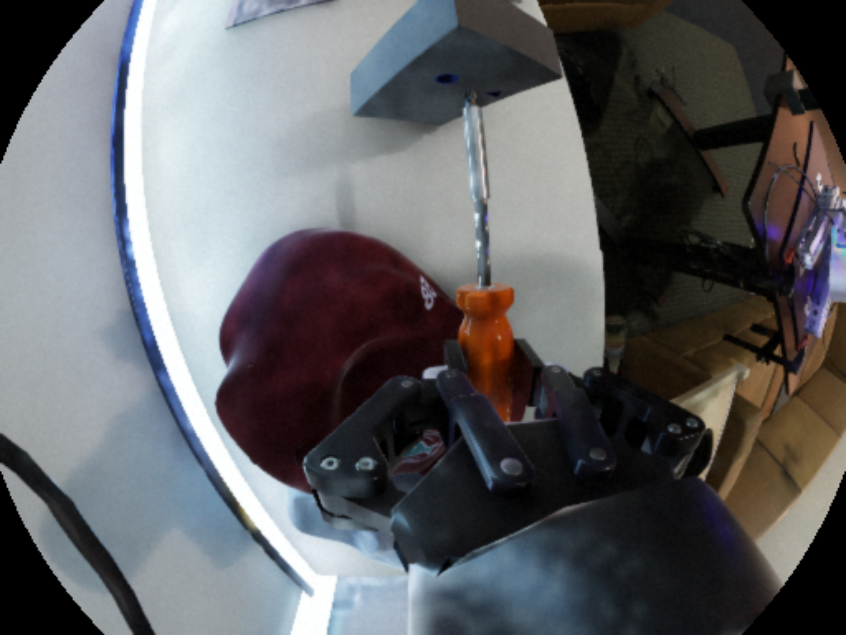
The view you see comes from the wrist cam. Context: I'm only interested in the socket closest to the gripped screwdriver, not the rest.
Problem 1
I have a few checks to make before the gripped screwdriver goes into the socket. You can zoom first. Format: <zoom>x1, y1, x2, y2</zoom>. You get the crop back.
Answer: <zoom>360, 30, 530, 200</zoom>
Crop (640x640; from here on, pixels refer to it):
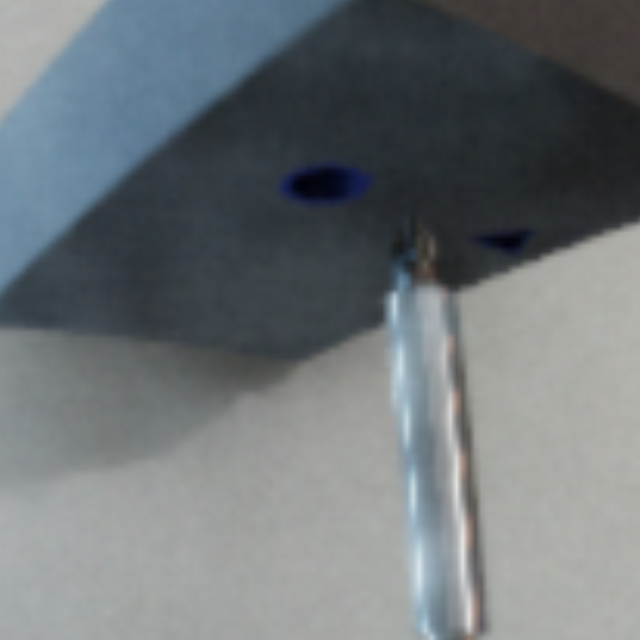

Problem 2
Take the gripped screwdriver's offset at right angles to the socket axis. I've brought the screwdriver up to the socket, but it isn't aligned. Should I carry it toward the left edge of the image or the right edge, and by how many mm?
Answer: The left edge, 10.8 mm

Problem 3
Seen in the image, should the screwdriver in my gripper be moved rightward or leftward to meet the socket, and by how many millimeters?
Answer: Leftward, 10.8 mm

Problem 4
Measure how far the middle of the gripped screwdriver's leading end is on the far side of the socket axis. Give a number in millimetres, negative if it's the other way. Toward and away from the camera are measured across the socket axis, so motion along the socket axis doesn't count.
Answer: -1.5

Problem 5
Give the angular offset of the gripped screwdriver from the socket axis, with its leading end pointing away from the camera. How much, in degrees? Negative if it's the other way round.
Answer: 0

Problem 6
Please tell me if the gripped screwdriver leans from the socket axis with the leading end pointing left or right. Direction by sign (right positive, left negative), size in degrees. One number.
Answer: 0
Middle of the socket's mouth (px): (326, 184)
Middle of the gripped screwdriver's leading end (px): (410, 218)
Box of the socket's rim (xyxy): [288, 168, 363, 200]
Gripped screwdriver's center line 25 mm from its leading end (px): (429, 381)
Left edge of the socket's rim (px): (288, 188)
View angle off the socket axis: 62 degrees
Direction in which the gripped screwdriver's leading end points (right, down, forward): [-0.08, -0.96, -0.28]
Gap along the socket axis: 7.3 mm
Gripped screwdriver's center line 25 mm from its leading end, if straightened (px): (428, 381)
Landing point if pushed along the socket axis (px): (405, 174)
